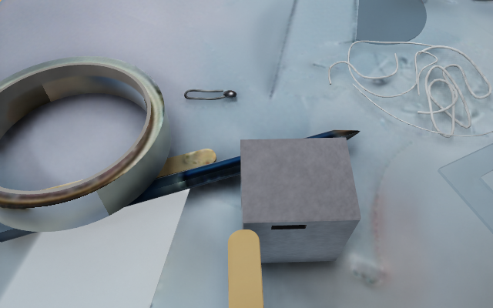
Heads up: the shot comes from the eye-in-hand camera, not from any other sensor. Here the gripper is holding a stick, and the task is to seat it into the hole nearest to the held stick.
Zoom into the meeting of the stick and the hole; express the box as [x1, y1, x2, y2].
[150, 108, 350, 308]
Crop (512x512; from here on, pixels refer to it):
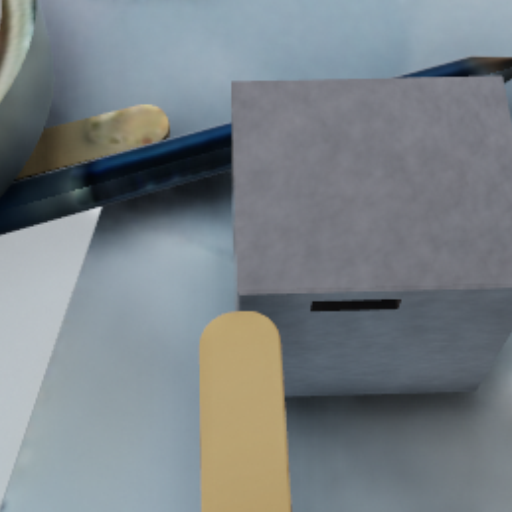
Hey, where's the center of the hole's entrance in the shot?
(355, 305)
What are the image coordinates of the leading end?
(239, 314)
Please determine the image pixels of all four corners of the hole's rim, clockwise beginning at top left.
(311, 301), (401, 299), (398, 309), (310, 311)
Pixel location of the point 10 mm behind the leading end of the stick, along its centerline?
(242, 392)
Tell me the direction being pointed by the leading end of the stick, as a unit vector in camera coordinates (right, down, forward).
[-0.04, -0.79, 0.62]
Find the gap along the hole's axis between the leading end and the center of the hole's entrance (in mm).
2.2
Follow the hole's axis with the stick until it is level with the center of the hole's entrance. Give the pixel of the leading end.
(238, 297)
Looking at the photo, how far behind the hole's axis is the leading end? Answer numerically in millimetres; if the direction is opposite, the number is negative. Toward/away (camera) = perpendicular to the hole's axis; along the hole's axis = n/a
-4.5
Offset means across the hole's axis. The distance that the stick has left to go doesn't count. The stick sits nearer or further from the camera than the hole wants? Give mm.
Nearer, 4.5 mm.
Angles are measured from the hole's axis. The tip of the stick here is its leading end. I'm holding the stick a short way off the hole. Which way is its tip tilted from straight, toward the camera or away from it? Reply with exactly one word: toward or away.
away
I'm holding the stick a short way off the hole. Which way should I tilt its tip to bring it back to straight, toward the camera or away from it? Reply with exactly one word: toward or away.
toward
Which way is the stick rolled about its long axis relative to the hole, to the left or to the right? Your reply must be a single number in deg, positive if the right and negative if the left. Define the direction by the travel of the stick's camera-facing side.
-7
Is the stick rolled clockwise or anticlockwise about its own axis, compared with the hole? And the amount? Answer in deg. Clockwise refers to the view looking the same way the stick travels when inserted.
7 degrees anticlockwise
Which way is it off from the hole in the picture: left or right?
Left
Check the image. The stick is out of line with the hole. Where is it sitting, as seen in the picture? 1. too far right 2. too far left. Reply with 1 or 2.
2
